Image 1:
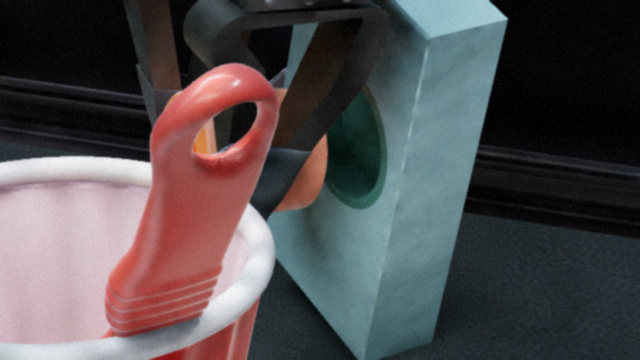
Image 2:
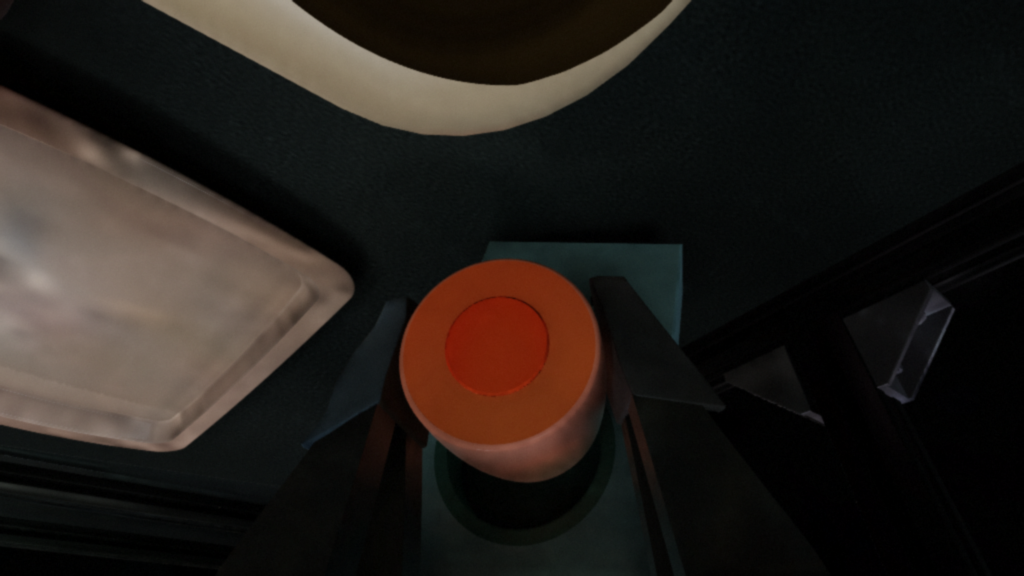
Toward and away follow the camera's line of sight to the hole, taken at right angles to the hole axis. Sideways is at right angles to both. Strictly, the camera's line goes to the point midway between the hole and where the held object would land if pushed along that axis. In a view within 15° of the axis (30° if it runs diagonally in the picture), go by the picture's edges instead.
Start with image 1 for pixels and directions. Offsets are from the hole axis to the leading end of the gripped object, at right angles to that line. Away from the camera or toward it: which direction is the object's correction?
Toward the camera.
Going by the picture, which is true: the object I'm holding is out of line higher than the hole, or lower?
lower
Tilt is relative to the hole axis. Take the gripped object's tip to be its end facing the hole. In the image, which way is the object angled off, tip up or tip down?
Tip down
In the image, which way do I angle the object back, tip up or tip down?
Tip up
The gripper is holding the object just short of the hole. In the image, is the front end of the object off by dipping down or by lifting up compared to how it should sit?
down
